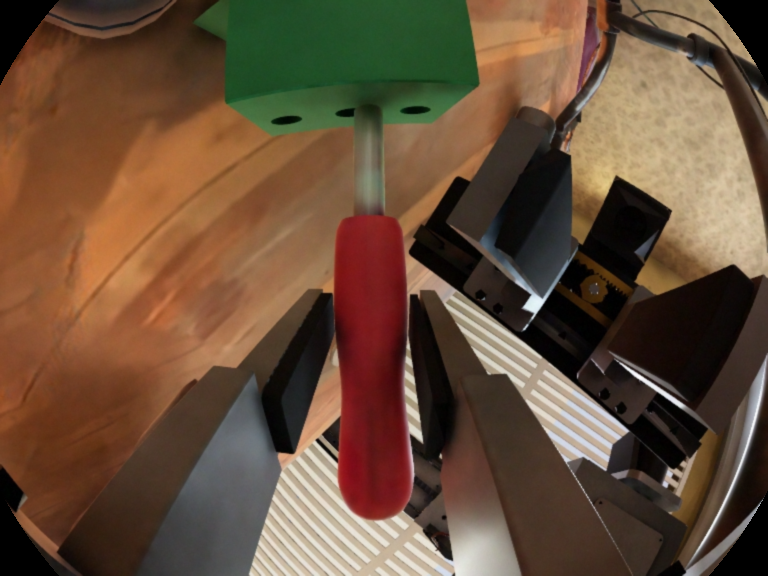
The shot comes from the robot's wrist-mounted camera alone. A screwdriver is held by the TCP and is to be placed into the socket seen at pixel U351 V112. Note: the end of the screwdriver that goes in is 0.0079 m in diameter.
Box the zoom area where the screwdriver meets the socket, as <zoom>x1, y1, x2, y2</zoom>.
<zoom>310, 60, 470, 220</zoom>
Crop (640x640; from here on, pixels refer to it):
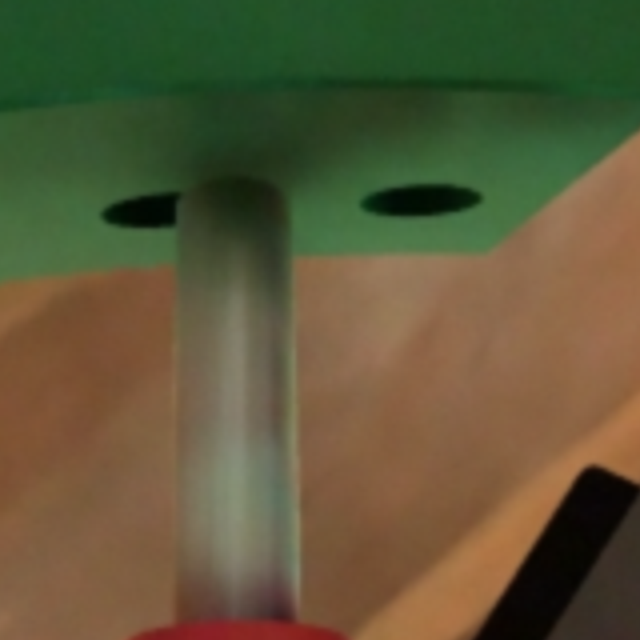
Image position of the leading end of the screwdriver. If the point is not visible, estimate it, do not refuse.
(234, 204)
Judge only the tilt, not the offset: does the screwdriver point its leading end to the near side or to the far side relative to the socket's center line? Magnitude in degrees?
far side, 16.3 degrees
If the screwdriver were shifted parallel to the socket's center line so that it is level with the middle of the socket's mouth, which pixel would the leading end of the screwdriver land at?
(232, 178)
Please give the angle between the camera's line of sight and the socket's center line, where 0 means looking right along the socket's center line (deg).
74.1 degrees
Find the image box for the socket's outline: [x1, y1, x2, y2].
[100, 193, 227, 228]
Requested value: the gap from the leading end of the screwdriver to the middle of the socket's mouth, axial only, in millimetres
1.9 mm
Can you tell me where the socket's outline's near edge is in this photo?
(161, 193)
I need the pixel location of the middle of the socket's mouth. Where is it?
(164, 211)
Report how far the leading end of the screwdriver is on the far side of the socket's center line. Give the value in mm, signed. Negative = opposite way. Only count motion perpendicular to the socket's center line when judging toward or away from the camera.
-7.1
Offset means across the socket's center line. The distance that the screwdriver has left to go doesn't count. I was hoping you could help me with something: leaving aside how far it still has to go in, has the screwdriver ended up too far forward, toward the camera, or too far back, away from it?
forward
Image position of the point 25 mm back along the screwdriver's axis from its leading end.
(235, 548)
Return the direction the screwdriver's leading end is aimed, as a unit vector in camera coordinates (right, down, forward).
[-0.02, -1.00, -0.03]
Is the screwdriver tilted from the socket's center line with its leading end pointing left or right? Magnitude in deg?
right, 3.9 degrees
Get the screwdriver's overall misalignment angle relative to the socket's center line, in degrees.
16.8 degrees
